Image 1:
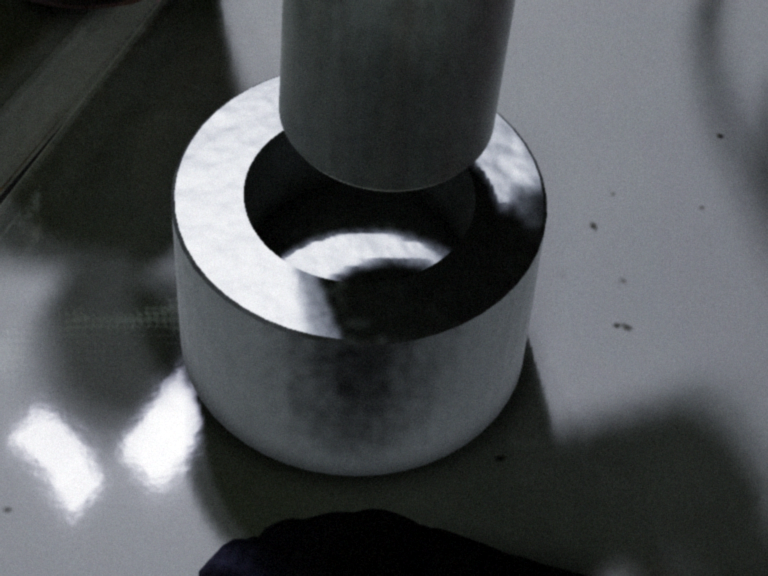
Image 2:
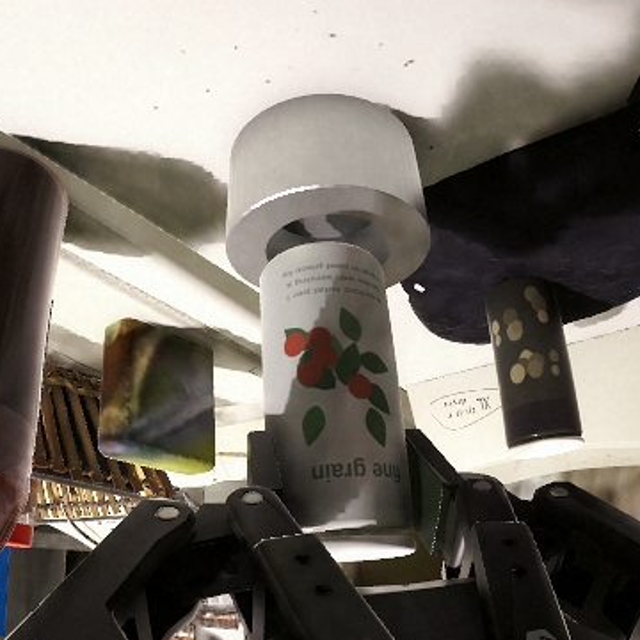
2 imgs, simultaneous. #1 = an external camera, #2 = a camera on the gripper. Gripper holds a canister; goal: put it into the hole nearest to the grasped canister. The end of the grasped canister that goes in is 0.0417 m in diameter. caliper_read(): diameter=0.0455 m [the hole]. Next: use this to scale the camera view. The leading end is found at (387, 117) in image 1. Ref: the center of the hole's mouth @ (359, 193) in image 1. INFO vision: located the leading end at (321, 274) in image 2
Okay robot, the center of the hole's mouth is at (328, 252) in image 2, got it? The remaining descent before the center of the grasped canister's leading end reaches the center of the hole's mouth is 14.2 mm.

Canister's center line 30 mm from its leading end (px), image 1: (397, 3)
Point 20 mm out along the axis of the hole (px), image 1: (363, 122)
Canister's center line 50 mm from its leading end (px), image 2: (330, 416)
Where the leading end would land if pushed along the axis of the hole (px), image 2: (319, 239)
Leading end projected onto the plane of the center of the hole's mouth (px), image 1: (384, 167)

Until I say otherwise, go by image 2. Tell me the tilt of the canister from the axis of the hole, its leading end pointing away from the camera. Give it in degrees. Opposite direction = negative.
+0.5

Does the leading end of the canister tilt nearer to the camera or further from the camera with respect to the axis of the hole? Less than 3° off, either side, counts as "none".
none

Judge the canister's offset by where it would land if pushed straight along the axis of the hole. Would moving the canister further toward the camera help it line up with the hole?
No

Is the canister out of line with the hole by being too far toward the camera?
Yes

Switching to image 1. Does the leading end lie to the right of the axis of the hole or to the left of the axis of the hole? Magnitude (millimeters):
Right, 4.5 mm

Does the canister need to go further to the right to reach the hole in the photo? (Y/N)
N
